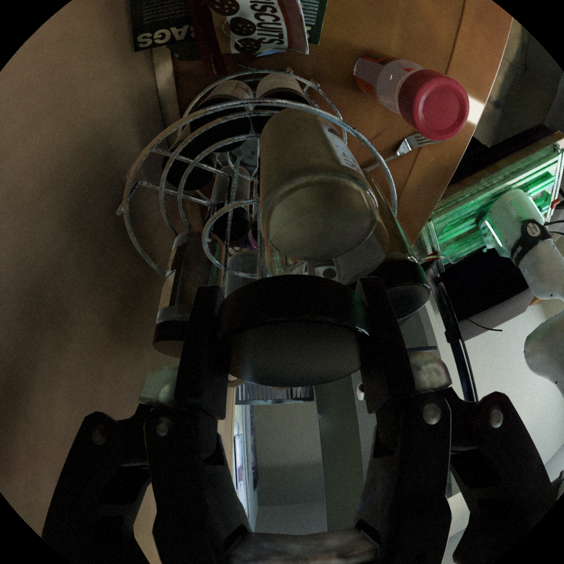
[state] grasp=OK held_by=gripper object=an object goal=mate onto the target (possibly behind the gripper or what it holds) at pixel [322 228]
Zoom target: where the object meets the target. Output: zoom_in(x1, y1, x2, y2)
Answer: zoom_in(120, 140, 400, 420)
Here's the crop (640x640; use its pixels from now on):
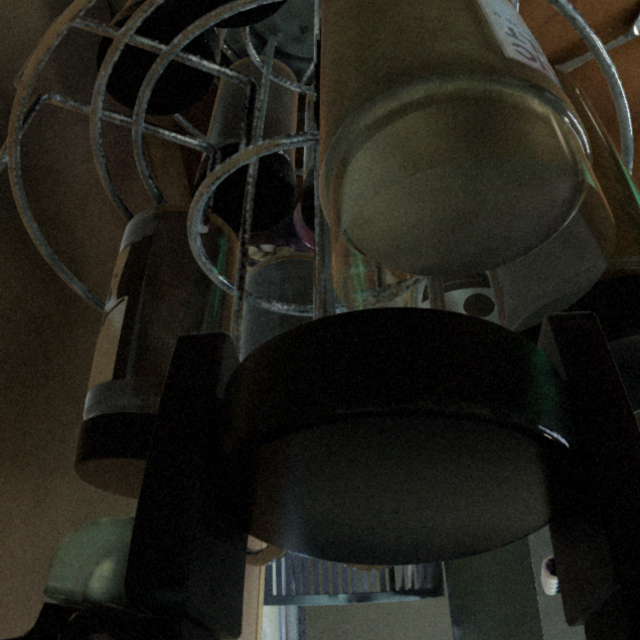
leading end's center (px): [394, 425]
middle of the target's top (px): [462, 202]
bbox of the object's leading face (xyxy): [223, 305, 564, 496]
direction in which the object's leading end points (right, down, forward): [0.00, -0.74, 0.67]
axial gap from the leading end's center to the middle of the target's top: 31.3 mm
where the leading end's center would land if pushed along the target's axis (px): [377, 243]
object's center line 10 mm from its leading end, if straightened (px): [400, 498]
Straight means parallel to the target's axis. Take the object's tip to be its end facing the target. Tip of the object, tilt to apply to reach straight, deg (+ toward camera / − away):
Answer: 10°
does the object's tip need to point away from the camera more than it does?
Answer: no
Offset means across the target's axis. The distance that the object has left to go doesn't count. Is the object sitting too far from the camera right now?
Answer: Yes
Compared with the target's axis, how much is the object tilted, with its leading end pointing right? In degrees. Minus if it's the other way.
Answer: 2
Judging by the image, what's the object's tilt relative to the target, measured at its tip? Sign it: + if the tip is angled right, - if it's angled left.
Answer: 2°
